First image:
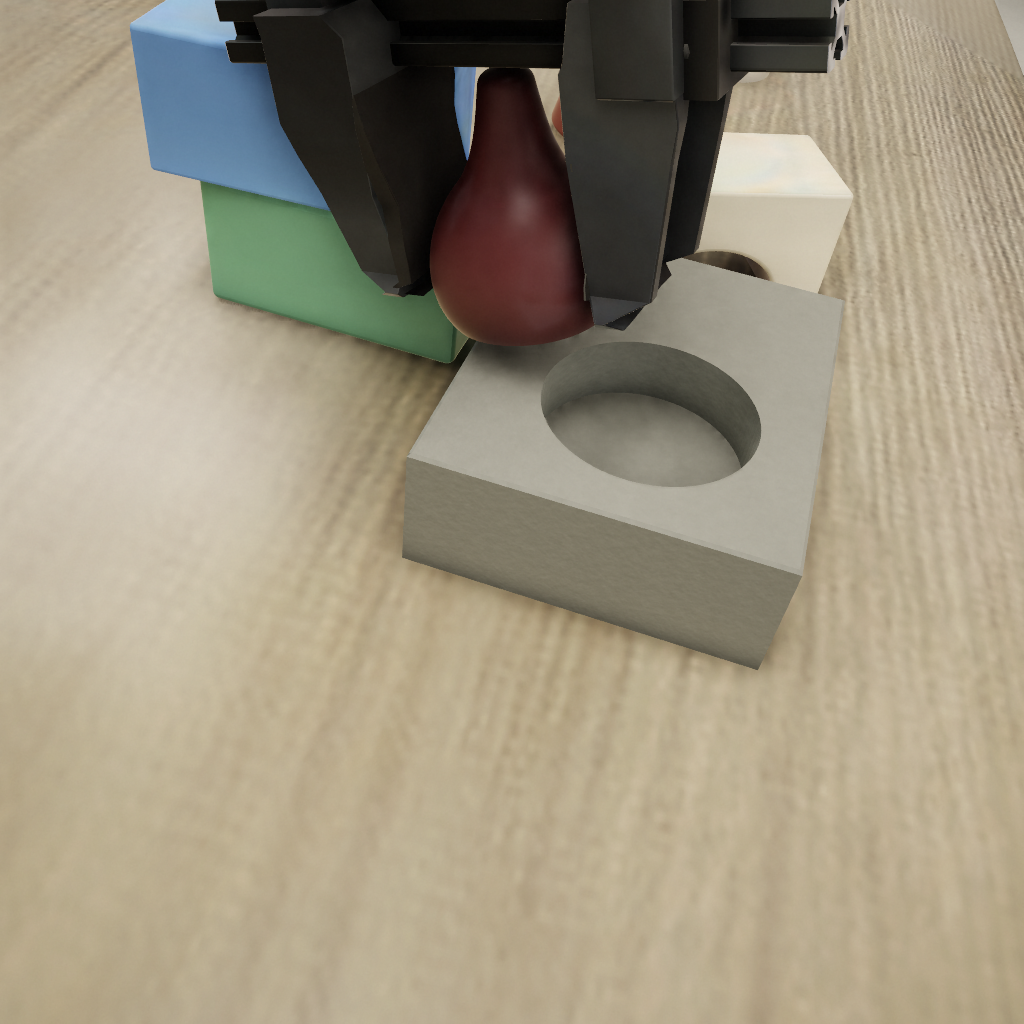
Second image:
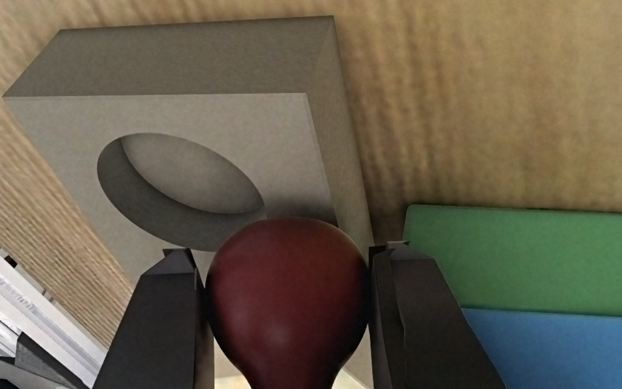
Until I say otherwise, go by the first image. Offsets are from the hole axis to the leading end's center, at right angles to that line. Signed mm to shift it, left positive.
-23.9 mm
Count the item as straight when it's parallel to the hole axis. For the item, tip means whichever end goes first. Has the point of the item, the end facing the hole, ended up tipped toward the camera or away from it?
Toward the camera
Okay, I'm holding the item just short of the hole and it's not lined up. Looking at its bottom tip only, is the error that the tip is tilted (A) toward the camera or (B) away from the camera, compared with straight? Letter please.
A
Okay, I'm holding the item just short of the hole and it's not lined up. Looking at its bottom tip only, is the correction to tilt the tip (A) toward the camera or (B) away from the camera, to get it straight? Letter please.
B
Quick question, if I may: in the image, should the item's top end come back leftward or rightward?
It should come back 14° rightward.
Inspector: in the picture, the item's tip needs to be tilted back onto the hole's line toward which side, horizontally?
Left
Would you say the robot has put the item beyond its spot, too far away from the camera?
Yes
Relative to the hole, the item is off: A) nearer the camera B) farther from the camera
B
